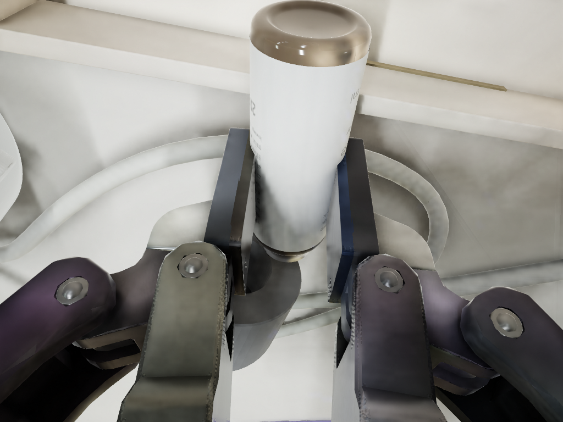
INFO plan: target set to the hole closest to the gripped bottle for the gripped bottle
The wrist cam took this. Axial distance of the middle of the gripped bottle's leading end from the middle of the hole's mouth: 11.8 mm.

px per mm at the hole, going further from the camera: 2.2
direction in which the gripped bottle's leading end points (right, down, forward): [-0.06, 0.67, 0.74]
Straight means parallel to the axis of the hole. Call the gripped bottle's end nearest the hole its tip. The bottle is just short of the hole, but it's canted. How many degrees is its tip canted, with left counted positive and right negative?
-12°
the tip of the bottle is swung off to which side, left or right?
right
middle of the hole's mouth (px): (235, 261)
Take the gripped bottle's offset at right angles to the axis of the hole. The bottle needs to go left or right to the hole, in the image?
Left
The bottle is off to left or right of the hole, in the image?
Right
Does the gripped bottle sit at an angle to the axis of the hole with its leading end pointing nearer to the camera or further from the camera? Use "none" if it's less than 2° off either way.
further
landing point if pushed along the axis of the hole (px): (276, 265)
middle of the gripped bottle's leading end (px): (286, 242)
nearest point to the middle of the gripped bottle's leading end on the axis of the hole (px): (244, 237)
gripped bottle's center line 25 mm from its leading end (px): (293, 187)
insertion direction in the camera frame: [-0.31, 0.73, 0.62]
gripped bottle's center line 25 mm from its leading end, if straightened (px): (314, 183)
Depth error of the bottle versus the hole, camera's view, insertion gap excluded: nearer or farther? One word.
farther
